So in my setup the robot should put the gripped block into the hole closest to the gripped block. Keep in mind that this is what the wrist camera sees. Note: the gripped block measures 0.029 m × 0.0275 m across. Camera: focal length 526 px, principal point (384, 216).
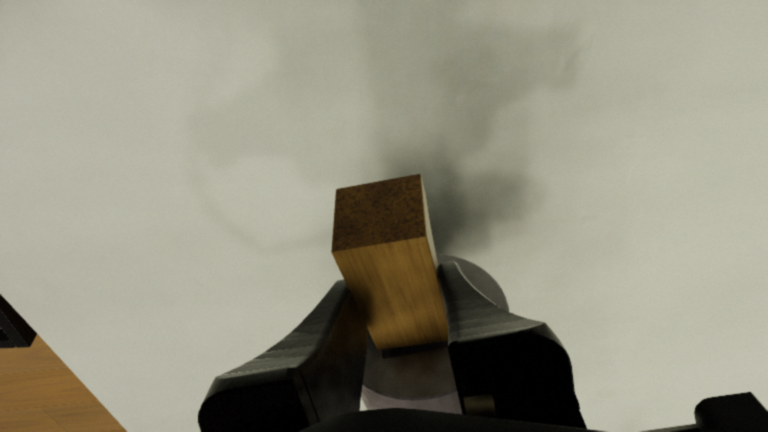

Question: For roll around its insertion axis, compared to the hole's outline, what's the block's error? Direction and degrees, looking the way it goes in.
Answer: Clockwise 4°
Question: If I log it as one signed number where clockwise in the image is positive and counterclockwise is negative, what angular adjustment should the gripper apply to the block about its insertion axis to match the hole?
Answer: -4°
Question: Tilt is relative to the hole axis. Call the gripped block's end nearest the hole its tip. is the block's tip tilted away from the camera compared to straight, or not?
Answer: yes
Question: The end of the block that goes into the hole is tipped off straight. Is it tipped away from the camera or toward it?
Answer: away
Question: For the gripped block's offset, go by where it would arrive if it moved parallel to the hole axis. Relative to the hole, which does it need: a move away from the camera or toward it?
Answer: toward
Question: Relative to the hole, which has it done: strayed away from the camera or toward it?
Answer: away
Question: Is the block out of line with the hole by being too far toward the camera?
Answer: No
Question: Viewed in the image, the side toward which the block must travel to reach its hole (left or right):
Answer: Right
